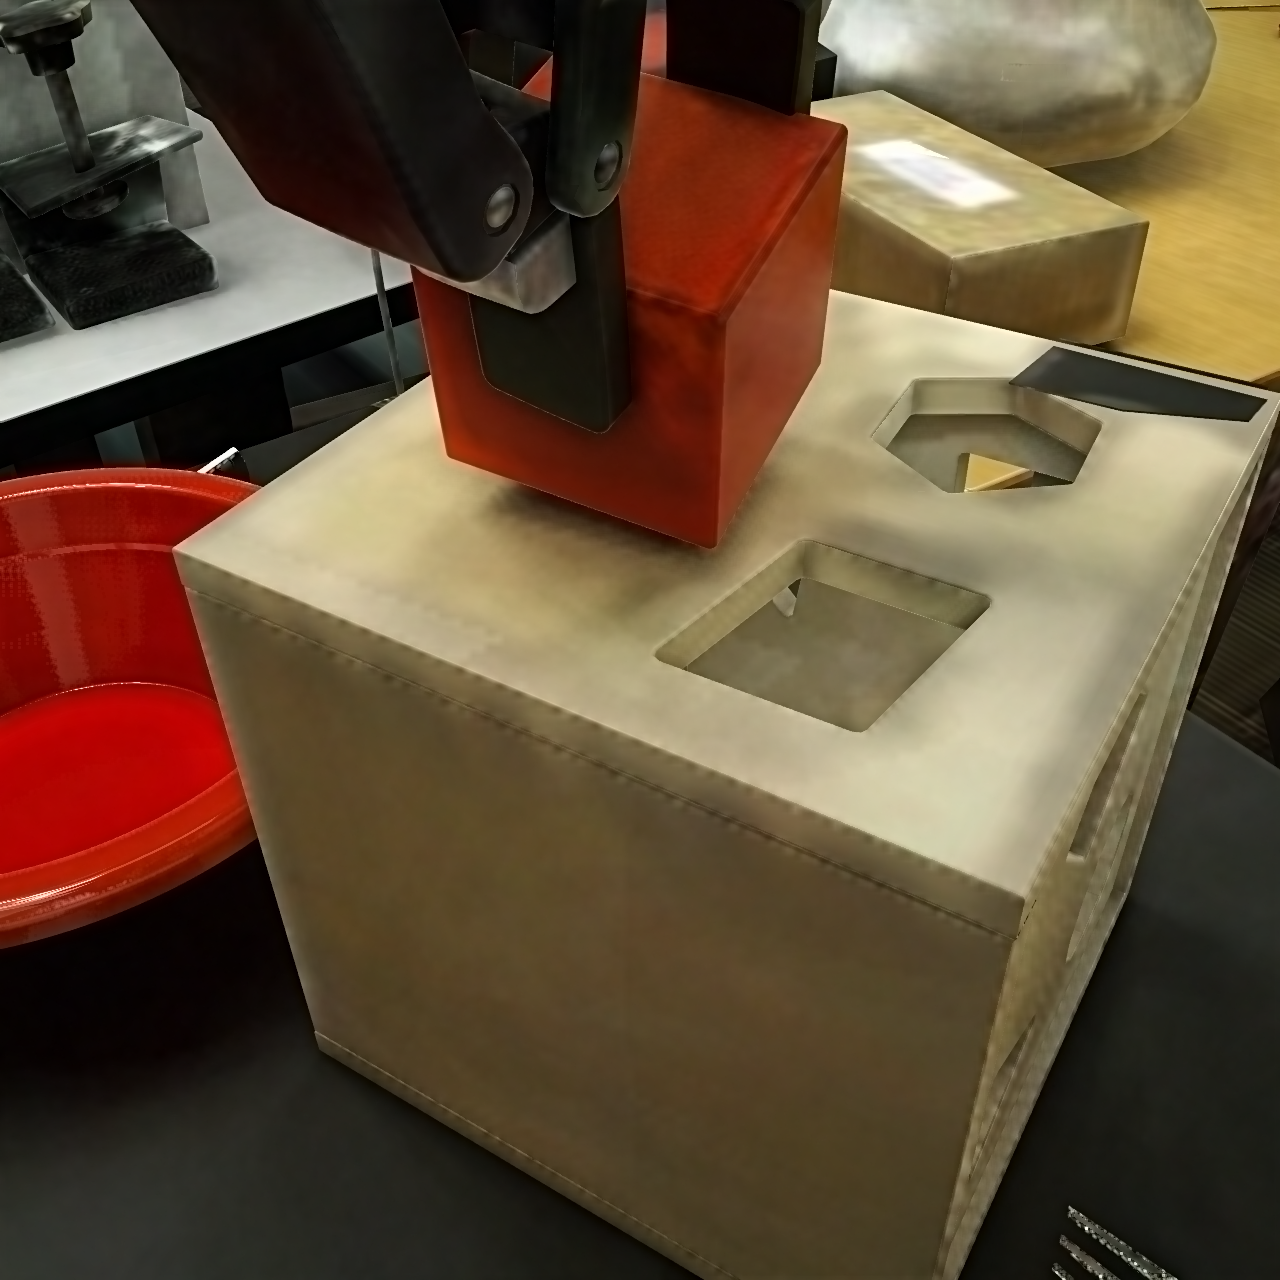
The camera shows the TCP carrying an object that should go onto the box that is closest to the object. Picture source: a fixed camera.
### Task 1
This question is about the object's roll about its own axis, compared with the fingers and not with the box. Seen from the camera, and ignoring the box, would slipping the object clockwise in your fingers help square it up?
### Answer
Yes
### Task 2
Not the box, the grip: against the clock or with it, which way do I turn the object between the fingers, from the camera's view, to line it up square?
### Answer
with
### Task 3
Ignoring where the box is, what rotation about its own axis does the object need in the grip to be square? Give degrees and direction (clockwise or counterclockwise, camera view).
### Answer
6.7° clockwise
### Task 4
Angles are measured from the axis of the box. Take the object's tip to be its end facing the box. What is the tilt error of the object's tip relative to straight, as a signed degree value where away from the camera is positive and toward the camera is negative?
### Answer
+15.0°
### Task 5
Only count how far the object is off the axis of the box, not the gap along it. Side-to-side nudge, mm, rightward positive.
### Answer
21 mm
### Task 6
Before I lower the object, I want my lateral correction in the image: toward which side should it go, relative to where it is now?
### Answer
The right.
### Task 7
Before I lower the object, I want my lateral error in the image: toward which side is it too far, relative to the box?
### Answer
The left.
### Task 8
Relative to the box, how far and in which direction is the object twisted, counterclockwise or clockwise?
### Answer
It's twisted 6.0° counterclockwise.
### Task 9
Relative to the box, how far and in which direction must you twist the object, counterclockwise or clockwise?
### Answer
Twist it 6.0° clockwise.
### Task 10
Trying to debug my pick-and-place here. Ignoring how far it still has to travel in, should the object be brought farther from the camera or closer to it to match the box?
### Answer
Farther
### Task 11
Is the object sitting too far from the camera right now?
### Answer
No
